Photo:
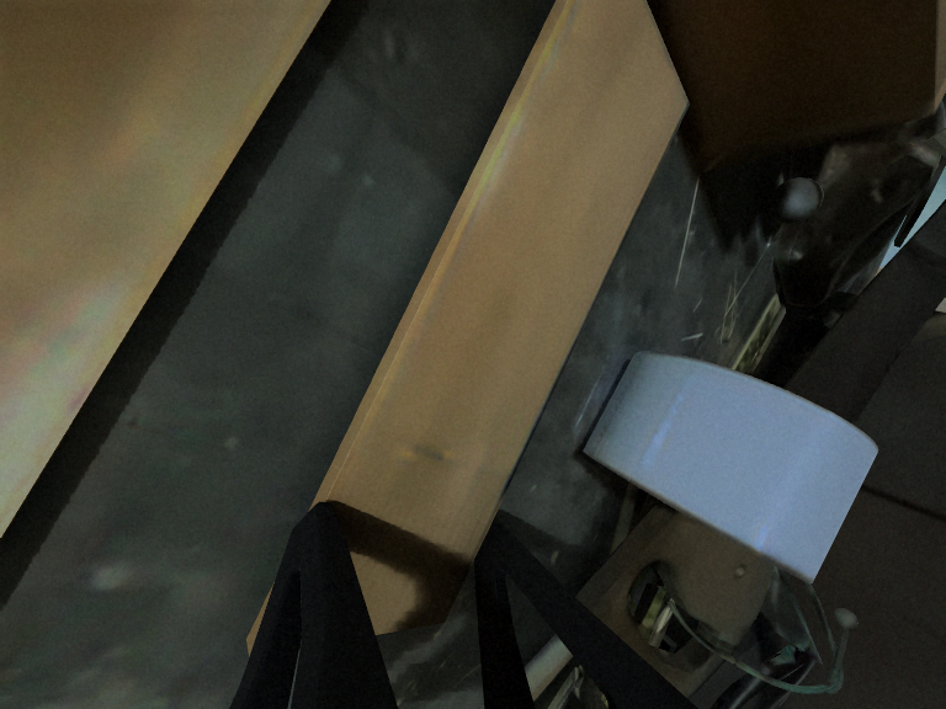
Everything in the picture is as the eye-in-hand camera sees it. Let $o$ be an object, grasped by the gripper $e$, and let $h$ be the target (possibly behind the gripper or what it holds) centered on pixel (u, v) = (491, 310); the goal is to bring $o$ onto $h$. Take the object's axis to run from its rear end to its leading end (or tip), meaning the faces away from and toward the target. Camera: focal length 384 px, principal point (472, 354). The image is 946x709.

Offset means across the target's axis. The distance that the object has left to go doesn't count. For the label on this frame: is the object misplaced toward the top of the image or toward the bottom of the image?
Bottom

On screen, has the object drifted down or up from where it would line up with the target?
Down
